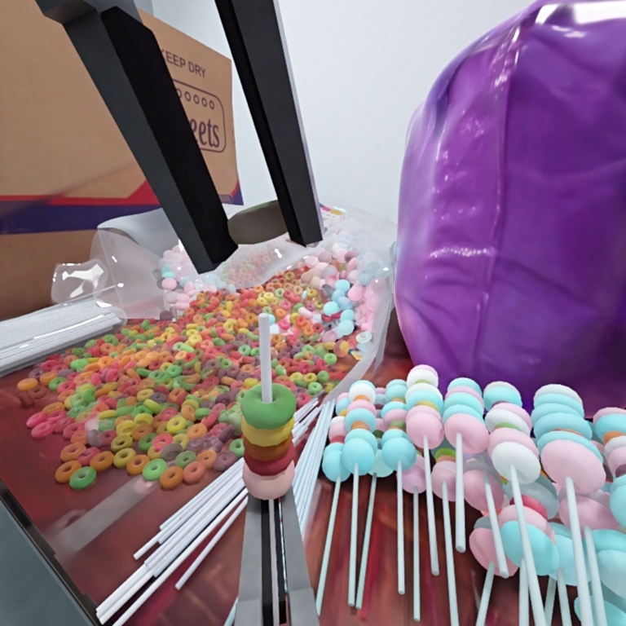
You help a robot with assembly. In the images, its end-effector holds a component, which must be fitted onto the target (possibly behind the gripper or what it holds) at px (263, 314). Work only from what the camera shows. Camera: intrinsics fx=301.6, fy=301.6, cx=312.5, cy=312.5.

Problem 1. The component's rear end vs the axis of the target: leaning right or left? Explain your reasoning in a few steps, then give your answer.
Leading end at (268, 236)
10 mm back along its center line: (254, 197)
If it were straight, that would be at (266, 195)
The difference has a component of 12.2 px left
At about 4.08 px/mm, that's 12.2 / 4.08 = 3.0 mm
Its rear end leans asin(3.0 / 10) = 17° that way, so its leading end points right
Final answer: left
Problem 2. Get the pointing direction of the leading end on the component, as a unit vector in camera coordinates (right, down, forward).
[0.28, 0.86, 0.44]
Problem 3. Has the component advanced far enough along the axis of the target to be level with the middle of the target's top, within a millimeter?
no
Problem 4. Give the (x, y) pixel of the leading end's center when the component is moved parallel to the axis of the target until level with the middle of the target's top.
(271, 314)
